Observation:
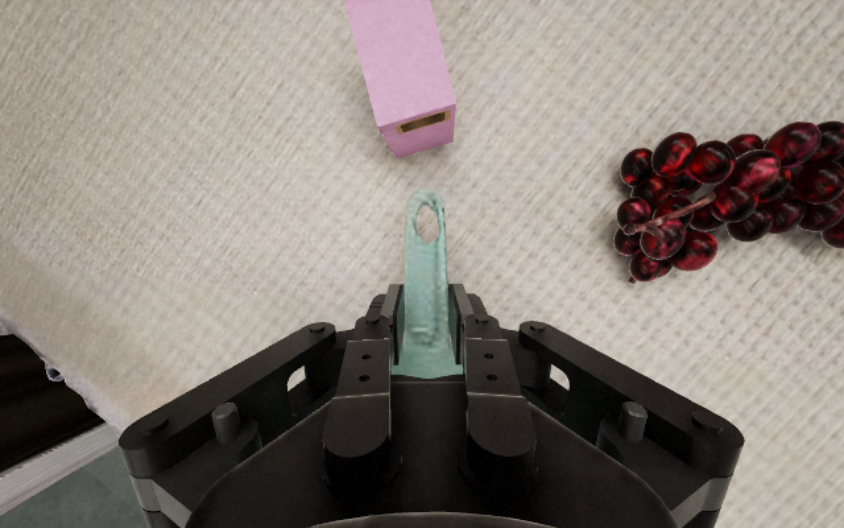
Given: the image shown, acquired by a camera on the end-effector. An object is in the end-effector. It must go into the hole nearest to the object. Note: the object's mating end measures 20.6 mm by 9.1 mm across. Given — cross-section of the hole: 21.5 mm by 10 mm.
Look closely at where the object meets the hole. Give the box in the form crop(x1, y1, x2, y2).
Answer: crop(300, 50, 570, 320)
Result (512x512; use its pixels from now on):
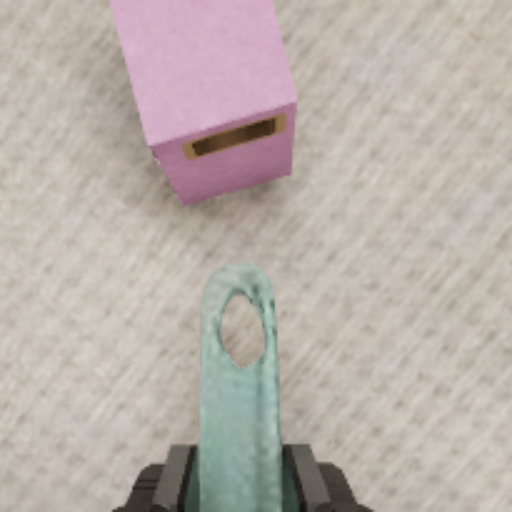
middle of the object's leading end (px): (239,265)
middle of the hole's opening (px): (234,137)
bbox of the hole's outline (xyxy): [191, 116, 275, 156]
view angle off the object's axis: 79°
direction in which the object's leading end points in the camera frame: [-0.01, -1.00, -0.04]
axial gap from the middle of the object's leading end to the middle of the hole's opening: 31 mm
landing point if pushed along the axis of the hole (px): (208,148)
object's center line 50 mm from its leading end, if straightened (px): (287,452)

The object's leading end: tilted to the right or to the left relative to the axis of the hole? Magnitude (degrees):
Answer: right, 14°

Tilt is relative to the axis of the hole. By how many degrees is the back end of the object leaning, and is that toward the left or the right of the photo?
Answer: 14°, toward the left.

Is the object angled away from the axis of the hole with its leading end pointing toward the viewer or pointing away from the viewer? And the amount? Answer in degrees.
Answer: away, 1°
